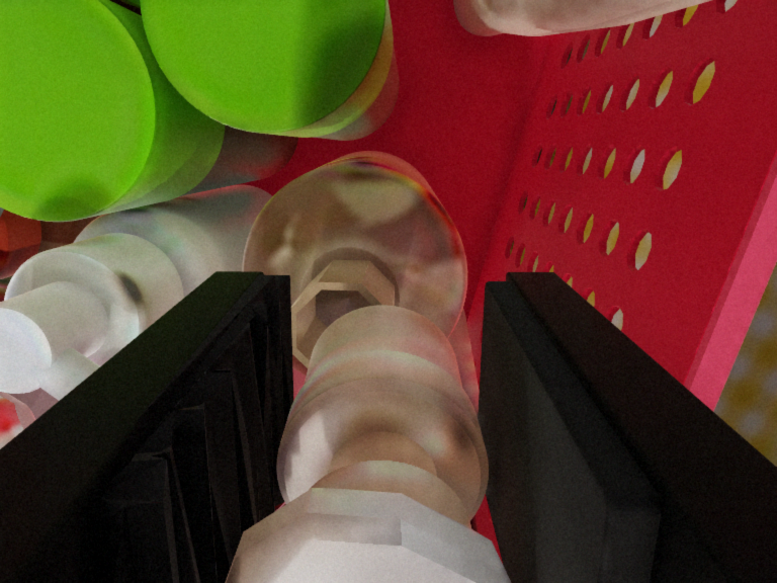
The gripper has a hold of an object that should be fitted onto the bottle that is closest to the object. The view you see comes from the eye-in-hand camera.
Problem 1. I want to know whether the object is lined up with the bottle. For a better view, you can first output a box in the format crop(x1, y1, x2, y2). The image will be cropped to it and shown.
crop(220, 173, 630, 583)
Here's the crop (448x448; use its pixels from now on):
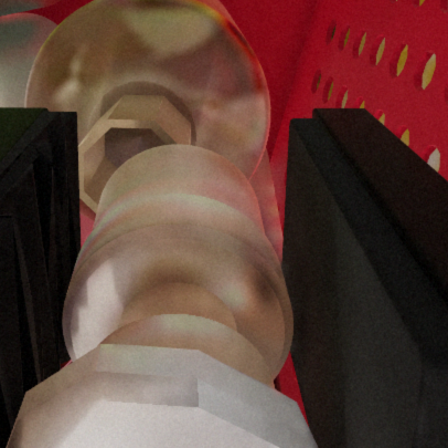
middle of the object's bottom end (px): [178, 221]
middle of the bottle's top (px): [131, 175]
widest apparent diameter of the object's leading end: 162 px
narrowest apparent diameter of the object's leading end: 147 px
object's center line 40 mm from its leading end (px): [163, 436]
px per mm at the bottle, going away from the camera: 5.7
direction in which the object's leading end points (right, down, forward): [0.02, -0.31, 0.95]
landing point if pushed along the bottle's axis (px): [182, 188]
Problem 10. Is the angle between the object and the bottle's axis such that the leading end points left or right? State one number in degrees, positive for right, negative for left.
-2
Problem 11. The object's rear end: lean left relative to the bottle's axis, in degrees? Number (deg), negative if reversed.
-2
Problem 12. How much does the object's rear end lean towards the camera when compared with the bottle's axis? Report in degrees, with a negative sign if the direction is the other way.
-4
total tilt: 4°
